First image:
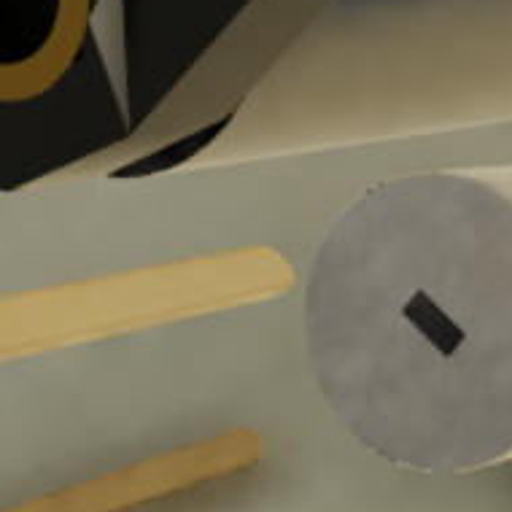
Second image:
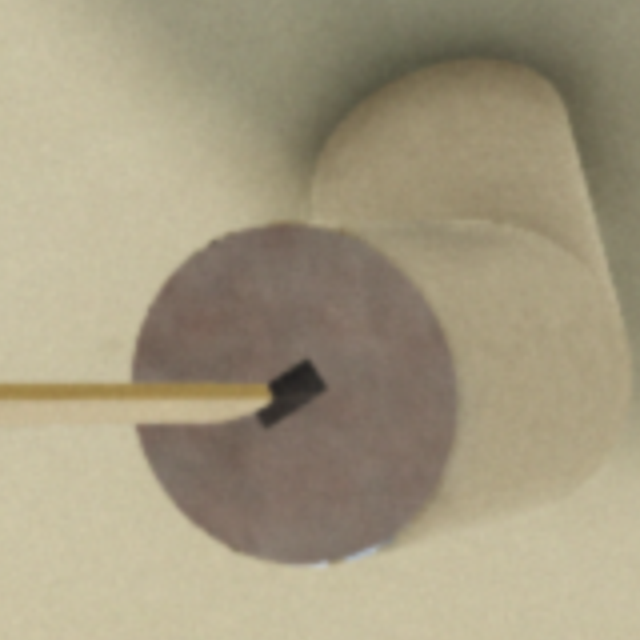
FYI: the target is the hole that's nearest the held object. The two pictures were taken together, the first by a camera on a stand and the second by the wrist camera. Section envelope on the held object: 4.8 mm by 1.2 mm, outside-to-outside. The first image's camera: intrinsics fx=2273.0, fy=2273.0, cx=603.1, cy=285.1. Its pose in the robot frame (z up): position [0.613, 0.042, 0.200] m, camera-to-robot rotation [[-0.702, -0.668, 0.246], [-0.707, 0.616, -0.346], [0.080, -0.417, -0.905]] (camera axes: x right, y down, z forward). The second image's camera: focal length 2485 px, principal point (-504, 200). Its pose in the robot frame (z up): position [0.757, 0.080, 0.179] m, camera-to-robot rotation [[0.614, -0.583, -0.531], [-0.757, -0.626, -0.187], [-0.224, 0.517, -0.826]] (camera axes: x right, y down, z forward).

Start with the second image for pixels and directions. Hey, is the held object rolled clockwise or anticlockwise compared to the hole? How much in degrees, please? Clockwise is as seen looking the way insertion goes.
clockwise, 8°
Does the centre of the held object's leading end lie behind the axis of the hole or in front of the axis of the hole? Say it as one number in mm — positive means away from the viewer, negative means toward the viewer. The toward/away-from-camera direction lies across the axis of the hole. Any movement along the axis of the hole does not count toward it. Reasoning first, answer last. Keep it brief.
The second image: leading end at (253, 403), hole at (286, 394)
The first image: leading end at (283, 266), hole at (433, 323)
Let g be the gap along the axis, d the offset away from the second image's camera, and s the offset downward in the second image
s ≈ 0.4 mm
In the second image it looks 2.5 mm out along the axis: 0.4 g + 0.92 d = 2.5
In the first image it looks 11.9 mm out along the axis: 0.47 g - 0.18 d - 0.86 s = 11.9
Solving: g = 23.2 mm, d = -7.4 mm
=> -7.4
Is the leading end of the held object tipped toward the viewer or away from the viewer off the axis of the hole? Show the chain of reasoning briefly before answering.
If it were straight, the held object would be seen about 24° from end-on
It's seen about 27° from end-on
Its tail end leans 27 - 24 = 3° away from the viewer, so its leading end points toward the viewer
=> toward
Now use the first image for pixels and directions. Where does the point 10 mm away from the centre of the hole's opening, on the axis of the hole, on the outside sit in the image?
(383, 333)
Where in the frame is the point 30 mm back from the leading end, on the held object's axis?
(64, 314)
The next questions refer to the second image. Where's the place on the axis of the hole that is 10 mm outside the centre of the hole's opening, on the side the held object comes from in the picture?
(235, 400)
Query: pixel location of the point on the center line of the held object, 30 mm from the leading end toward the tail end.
(44, 404)
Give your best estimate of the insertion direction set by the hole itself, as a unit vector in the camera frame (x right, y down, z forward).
[0.66, 0.01, 0.75]
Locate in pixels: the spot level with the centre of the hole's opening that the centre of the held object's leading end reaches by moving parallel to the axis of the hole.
(373, 387)
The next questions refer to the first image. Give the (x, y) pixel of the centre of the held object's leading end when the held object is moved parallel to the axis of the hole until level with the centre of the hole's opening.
(408, 250)
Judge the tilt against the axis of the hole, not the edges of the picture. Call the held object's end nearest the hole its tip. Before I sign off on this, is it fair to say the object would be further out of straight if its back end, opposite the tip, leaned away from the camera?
Yes
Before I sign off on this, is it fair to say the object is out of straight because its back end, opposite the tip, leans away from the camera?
Yes
